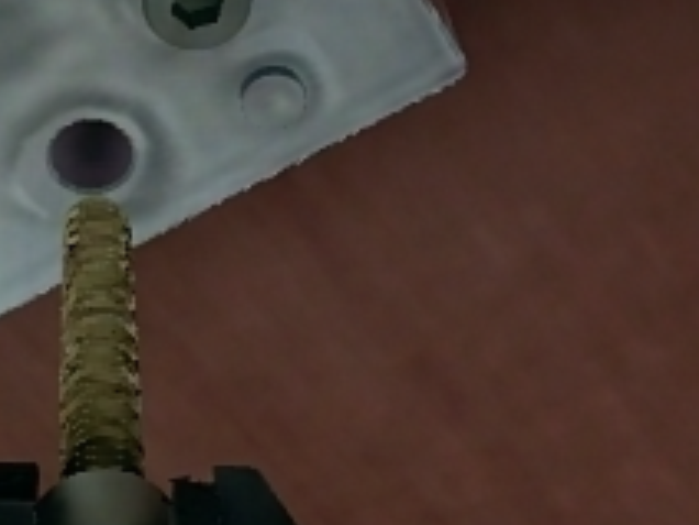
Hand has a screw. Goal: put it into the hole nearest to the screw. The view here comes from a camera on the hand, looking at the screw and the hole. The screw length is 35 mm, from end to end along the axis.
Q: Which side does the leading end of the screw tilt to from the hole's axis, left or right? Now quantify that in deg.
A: Left, 1 degree

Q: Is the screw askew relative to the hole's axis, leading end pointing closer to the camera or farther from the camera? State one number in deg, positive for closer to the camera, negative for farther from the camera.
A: -3

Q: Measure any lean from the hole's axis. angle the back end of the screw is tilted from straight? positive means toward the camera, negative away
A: +3°

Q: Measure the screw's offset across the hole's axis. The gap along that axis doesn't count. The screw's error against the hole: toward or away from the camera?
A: Toward

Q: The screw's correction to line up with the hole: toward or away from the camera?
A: Away
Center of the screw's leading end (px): (96, 217)
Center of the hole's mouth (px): (91, 157)
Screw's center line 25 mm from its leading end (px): (102, 461)
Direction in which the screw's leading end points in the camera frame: [-0.03, -0.38, 0.93]
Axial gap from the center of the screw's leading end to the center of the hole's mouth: 12 mm
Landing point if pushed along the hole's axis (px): (97, 122)
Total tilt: 3 degrees
